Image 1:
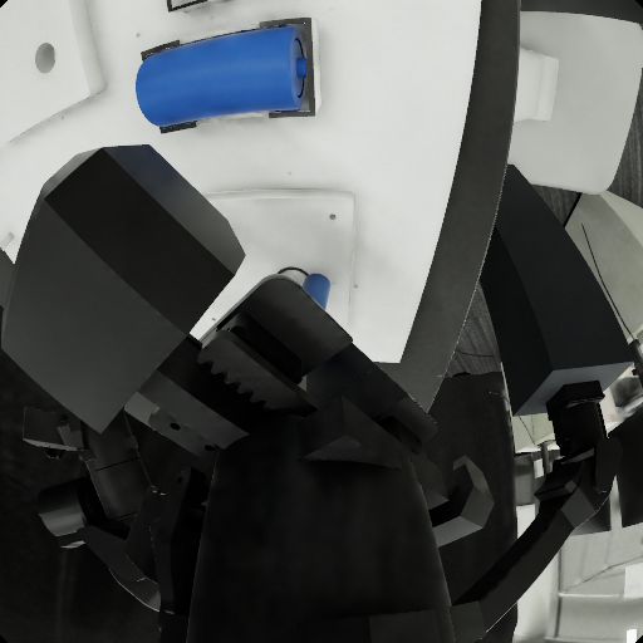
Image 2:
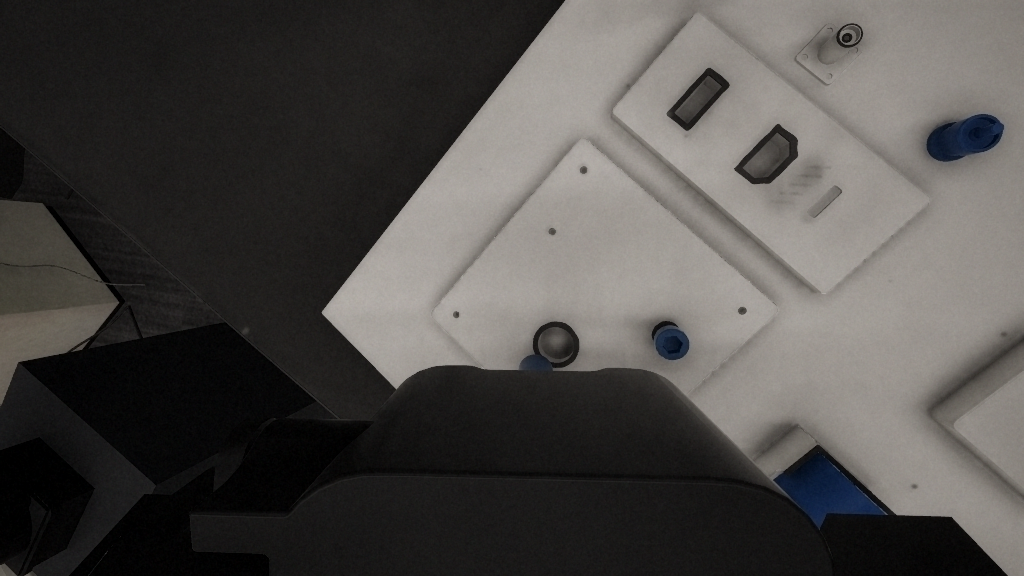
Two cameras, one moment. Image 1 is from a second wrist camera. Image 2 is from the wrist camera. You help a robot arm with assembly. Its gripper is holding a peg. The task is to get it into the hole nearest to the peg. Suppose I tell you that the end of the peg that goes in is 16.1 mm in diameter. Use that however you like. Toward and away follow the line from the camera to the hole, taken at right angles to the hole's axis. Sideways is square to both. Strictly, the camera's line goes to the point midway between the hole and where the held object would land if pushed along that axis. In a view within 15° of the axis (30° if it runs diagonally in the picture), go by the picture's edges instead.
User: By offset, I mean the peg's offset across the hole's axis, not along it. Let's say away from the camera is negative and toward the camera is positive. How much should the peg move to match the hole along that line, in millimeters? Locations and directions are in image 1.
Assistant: -4.1 mm
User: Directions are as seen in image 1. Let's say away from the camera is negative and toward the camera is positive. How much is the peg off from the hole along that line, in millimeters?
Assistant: +4.1 mm
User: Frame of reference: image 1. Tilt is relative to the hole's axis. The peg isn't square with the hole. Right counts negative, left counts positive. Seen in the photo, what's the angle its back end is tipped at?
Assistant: 4°
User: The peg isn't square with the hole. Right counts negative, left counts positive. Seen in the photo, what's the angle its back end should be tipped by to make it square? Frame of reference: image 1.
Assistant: -4°
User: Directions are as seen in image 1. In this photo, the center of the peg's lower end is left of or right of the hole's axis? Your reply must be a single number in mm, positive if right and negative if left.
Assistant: +14.0
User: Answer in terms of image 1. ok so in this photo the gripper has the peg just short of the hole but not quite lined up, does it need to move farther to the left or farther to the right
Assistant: farther to the left
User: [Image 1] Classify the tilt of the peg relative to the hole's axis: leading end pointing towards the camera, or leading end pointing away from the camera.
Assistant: away
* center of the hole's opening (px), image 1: (293, 280)
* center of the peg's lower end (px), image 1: (317, 284)
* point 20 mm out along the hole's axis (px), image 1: (288, 305)
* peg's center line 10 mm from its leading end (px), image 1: (314, 294)
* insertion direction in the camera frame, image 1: [0.10, -0.79, 0.60]
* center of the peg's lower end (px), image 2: (535, 370)
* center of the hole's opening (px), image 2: (555, 345)
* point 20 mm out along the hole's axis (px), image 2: (549, 355)
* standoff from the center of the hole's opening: 3.5 mm
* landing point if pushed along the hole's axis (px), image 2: (536, 368)
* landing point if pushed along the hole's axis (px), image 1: (317, 280)
